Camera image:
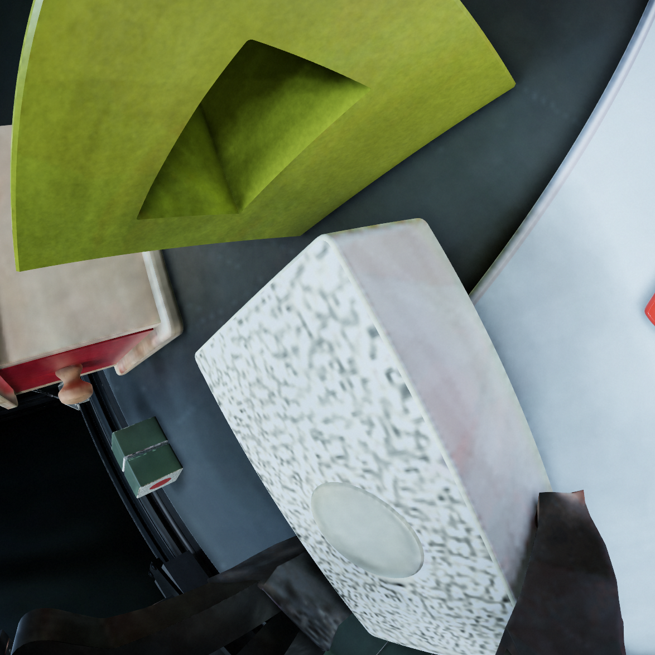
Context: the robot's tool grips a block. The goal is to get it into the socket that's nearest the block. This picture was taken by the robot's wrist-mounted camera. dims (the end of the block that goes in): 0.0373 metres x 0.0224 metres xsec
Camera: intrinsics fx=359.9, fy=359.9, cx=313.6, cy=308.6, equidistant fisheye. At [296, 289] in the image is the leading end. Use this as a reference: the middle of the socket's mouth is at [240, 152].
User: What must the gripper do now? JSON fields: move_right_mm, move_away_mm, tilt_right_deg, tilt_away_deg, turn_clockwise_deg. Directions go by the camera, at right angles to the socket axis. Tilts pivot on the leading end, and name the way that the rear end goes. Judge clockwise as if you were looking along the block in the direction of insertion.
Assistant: {"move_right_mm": -0.1, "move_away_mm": -3.6, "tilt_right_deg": -7, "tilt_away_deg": 0, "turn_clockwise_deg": 1}
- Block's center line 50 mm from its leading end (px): [443, 552]
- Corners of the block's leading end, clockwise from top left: [191, 355], [324, 228], [422, 213], [283, 317]
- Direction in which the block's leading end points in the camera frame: [-0.48, -0.87, 0.11]
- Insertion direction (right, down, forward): [-0.38, -0.92, 0.10]
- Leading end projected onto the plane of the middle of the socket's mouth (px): [245, 162]
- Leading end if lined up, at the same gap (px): [293, 285]
